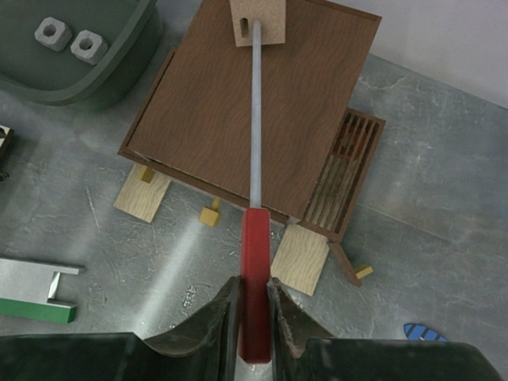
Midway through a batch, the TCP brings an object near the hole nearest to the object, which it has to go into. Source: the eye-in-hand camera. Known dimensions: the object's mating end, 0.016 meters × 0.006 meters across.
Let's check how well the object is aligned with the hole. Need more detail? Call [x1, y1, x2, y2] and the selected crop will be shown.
[210, 0, 310, 100]
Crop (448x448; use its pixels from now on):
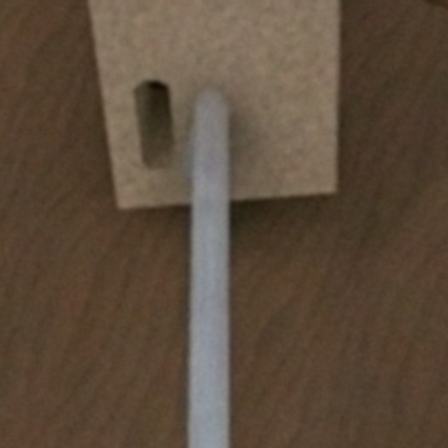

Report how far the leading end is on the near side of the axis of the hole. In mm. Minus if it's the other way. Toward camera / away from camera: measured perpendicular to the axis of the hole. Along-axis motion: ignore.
1.2

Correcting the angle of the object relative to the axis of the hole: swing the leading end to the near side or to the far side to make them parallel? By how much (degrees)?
6° to the far side

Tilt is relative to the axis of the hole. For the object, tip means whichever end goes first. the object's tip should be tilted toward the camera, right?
no

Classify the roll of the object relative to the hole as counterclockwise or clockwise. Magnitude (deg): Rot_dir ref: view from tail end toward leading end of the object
17° clockwise

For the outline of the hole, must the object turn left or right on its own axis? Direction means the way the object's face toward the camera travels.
Left

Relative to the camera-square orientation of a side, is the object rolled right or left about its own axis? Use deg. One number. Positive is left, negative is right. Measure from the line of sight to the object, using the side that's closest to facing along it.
-12

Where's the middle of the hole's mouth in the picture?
[155, 126]

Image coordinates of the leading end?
[205, 130]

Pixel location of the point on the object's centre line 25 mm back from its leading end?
[204, 220]

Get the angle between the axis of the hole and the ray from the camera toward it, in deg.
28

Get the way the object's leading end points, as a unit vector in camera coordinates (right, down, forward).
[0.01, -0.91, 0.41]

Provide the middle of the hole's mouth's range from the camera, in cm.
27.1 cm

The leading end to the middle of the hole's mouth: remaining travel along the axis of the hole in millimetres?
2.9 mm

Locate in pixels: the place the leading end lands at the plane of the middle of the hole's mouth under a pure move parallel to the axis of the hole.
[205, 121]
